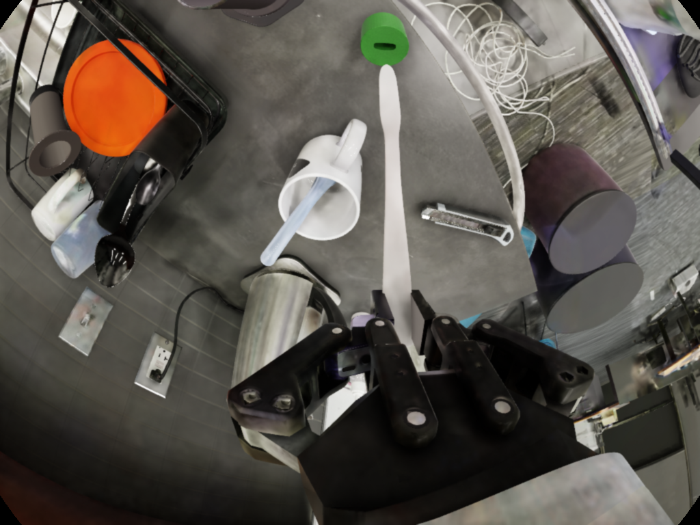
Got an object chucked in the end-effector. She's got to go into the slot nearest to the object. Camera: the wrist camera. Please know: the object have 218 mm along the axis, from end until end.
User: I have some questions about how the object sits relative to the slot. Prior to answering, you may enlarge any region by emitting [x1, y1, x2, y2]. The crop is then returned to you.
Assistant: [320, 10, 420, 110]
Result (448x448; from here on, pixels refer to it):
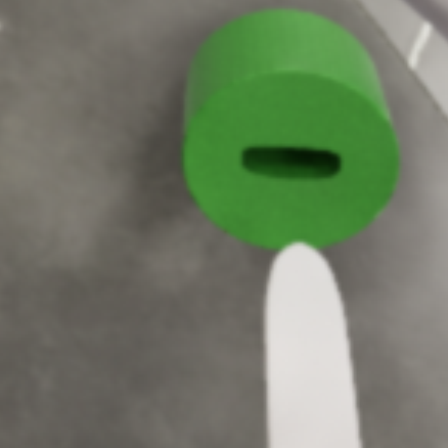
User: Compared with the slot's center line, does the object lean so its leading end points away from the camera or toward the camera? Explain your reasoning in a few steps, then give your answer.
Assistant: Leading end at (299, 246)
50 mm back along its center line: (314, 422)
If it were straight, that would be at (312, 381)
The difference has a component of 42.9 px away from the camera
At about 4.86 px/mm, that's 42.9 / 4.86 = 8.8 mm
Its rear end leans asin(8.8 / 50) = 10° that way, so its leading end points toward the camera
Final answer: Toward
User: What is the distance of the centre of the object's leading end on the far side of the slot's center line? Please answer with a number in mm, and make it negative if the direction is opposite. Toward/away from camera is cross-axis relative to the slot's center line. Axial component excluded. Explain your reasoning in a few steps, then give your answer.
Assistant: Leading end at (299, 246), slot at (291, 163)
Gap along the axis ≈ 32.4 mm
Pushed straight in, it lands at (292, 180)
Its miss has a component of 17.5 px away from the camera
Scale that way ≈ 4.1 px/mm
Offset = 17.5 / 4.1 = 4.3 mm
Final answer: 4.3
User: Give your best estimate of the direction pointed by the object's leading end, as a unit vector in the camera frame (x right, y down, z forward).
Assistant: [0.02, -0.97, 0.24]
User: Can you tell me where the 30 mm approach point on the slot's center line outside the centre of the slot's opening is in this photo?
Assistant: (297, 222)
